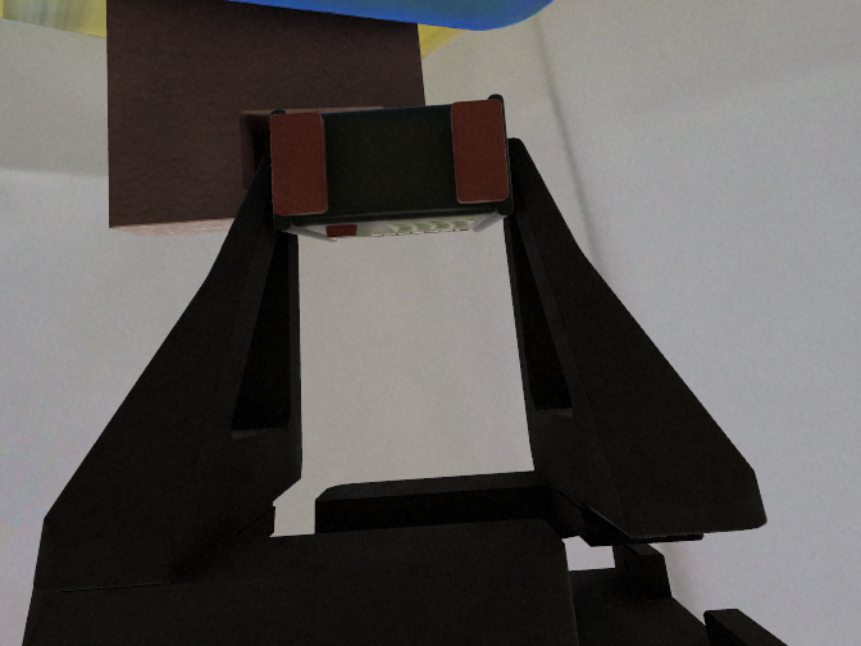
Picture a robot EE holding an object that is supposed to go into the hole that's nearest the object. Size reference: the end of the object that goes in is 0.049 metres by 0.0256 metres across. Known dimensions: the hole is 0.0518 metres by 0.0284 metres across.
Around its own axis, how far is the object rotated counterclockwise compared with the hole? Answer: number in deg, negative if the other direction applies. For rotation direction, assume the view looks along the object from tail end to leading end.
-1
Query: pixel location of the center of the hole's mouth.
(316, 146)
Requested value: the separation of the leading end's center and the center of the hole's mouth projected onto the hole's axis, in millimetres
21.7 mm
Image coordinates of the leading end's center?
(403, 197)
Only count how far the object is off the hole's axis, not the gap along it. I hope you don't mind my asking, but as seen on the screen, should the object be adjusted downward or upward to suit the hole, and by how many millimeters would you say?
Upward, 21.6 mm
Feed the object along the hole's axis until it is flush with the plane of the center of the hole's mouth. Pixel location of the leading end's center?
(395, 207)
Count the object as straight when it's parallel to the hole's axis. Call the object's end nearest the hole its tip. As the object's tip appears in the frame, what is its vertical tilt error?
Tip tilted up
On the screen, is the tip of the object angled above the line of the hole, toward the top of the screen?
Yes
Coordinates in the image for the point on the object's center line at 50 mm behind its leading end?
(392, 168)
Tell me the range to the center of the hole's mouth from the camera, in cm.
18.5 cm
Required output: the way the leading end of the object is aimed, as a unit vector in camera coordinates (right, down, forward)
[0.01, 0.11, 0.99]
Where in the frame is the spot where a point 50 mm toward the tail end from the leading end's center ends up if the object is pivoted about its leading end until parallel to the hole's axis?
(433, 160)
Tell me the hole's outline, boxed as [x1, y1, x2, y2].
[239, 106, 391, 189]
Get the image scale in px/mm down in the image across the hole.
2.7
